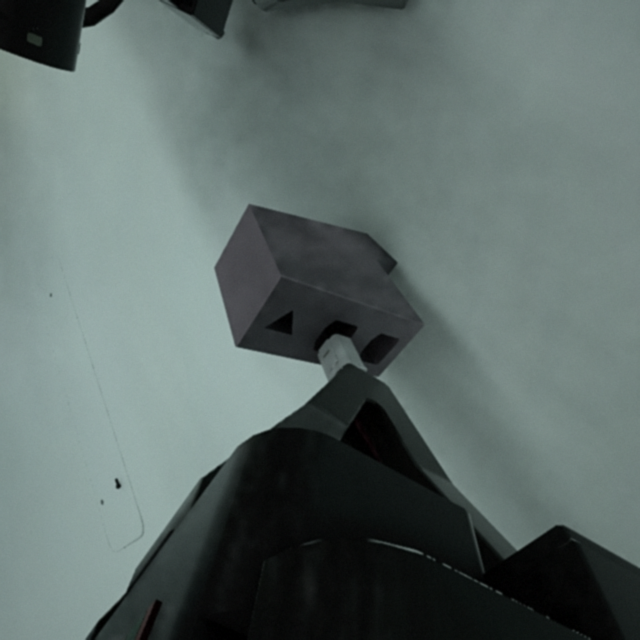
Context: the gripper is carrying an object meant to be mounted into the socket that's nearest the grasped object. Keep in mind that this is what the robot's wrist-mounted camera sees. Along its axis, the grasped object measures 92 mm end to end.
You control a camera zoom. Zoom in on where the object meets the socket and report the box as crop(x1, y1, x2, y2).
crop(290, 300, 390, 400)
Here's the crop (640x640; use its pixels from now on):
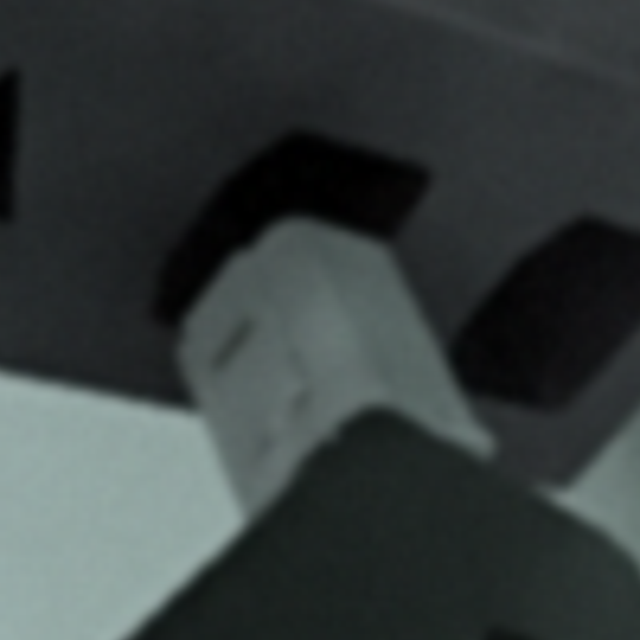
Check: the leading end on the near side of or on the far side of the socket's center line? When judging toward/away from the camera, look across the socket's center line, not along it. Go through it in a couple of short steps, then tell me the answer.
Leading end at [275, 304], socket at [284, 243]
Gap along the axis ≈ 2.2 mm
Pushed straight in, it lands at [260, 274]
Its miss has a component of 16.7 px to the far side
Scale that way ≈ 12.76 px/mm
Offset = 16.7 / 12.76 = 1.3 mm
=> Far side
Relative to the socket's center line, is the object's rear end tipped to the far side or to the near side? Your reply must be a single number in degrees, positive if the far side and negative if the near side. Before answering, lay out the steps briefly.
If it were straight, the object would be seen about 51° from end-on
It's seen about 48° from end-on
Its rear end leans 51 - 48 = 3° to the near side, so its leading end points to the far side
=> -3
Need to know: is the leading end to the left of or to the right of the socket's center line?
Left
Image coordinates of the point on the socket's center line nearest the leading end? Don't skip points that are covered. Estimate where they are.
[300, 273]
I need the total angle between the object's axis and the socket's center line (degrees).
3°
